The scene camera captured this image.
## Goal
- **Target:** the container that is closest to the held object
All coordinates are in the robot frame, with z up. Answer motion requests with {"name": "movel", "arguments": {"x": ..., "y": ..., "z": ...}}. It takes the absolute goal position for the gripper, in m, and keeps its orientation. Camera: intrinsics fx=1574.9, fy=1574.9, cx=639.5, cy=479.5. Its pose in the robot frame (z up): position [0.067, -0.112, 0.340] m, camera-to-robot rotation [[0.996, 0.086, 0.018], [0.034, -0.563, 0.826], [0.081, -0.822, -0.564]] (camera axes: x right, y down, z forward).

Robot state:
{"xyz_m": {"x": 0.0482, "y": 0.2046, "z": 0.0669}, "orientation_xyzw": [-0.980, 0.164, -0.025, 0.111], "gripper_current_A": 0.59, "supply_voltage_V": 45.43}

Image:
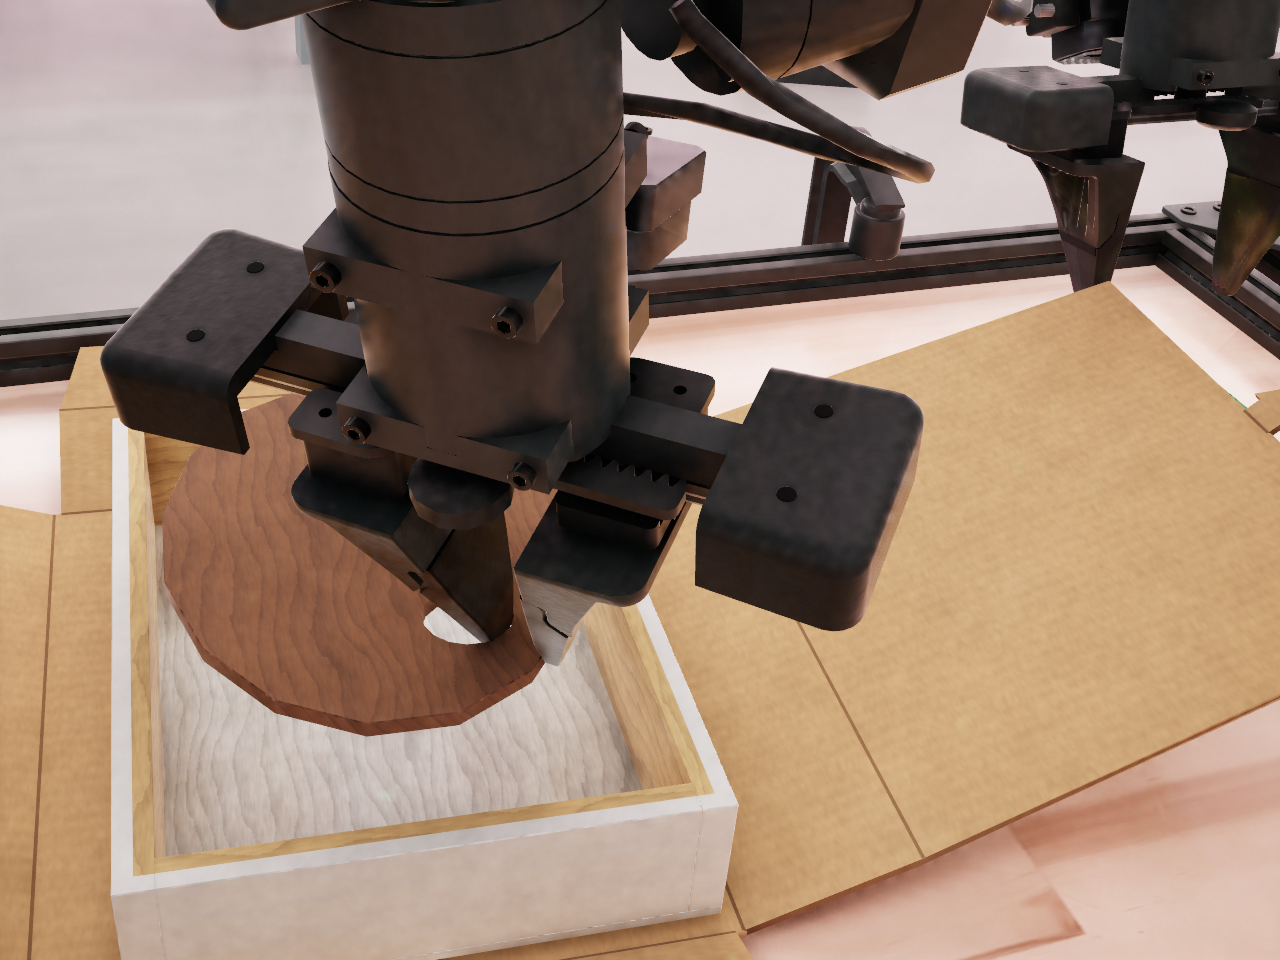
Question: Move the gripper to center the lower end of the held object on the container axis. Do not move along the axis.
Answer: {"name": "movel", "arguments": {"x": 0.0507, "y": 0.2103, "z": 0.0669}}
